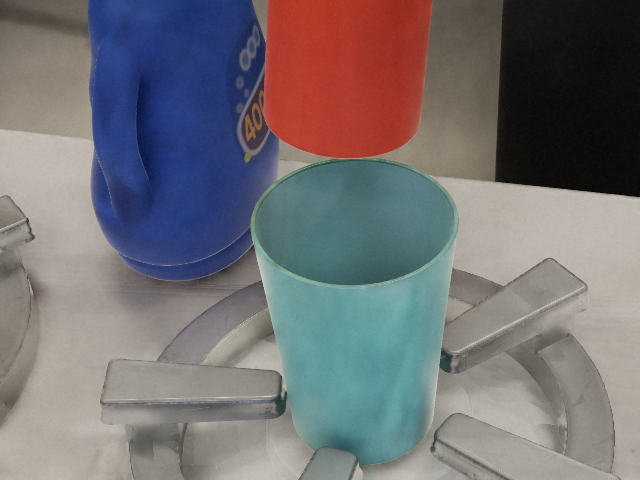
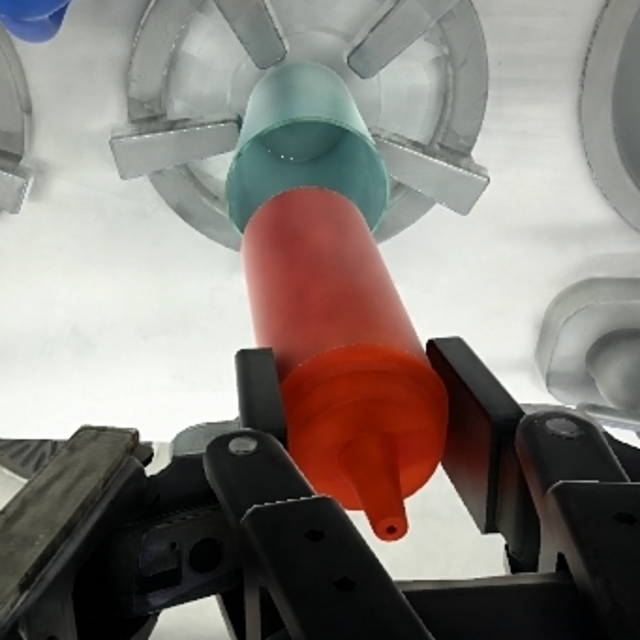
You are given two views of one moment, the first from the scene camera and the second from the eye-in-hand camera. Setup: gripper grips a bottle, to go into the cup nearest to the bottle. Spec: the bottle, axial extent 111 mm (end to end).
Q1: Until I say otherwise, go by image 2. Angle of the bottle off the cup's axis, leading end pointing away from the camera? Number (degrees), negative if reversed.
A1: 5
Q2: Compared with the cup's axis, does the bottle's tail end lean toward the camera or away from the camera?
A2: toward
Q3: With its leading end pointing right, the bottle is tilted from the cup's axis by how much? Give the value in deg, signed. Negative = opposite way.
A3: -5
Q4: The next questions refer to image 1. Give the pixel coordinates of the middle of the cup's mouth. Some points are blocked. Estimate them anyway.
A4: (354, 218)
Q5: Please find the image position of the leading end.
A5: (341, 119)
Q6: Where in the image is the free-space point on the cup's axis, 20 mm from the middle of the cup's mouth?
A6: (351, 150)
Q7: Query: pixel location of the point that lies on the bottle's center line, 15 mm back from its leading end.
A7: (345, 59)
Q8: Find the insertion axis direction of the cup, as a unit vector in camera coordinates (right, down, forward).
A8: [0.05, 0.77, 0.64]
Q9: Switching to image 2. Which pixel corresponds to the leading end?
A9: (304, 245)
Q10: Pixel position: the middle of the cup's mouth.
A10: (306, 195)
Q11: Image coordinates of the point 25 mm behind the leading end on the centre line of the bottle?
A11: (317, 286)
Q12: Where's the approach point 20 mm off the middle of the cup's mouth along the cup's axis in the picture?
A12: (309, 226)
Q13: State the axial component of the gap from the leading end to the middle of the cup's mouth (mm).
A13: 29.0 mm
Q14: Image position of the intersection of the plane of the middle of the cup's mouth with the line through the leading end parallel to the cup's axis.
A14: (300, 197)
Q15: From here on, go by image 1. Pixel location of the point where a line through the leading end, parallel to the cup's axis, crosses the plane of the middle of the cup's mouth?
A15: (346, 220)
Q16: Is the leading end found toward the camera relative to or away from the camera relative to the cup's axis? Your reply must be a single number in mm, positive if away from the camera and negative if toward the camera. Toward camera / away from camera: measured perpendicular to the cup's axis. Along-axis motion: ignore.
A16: -0.4
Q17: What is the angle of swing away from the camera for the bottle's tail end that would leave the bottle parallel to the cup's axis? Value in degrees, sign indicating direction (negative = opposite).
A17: -4
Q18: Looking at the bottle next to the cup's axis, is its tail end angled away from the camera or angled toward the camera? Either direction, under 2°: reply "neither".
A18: away
